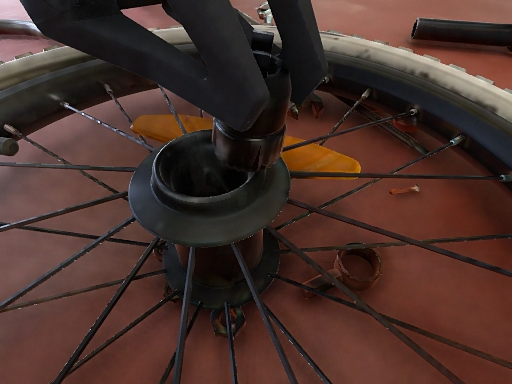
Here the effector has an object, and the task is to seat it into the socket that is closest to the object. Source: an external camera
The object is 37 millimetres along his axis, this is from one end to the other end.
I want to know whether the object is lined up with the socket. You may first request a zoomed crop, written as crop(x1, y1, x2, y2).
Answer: crop(80, 0, 350, 270)
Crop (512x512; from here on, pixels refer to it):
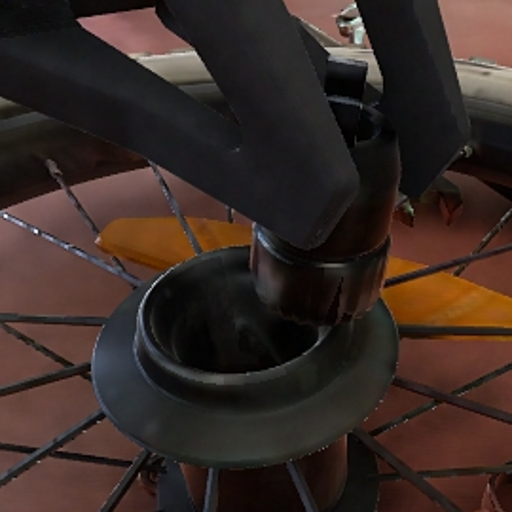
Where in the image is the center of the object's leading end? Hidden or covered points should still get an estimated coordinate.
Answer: (315, 287)
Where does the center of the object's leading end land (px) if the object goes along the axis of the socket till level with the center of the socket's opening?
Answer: (315, 299)
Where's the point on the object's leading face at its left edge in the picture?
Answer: (252, 286)
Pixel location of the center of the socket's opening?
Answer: (242, 303)
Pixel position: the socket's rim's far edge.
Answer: (241, 248)
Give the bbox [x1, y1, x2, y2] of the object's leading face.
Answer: [252, 249, 377, 331]
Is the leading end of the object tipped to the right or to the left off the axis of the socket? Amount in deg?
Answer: left, 7°
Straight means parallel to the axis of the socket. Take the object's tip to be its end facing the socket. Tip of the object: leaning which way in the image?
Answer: Left
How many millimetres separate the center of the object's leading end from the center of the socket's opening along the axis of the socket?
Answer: 2.9 mm
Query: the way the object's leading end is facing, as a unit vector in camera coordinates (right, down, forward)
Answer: [-0.13, 0.67, 0.73]
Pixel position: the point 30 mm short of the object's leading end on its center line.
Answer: (337, 127)
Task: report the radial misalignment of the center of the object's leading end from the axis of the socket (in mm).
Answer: 13.5 mm
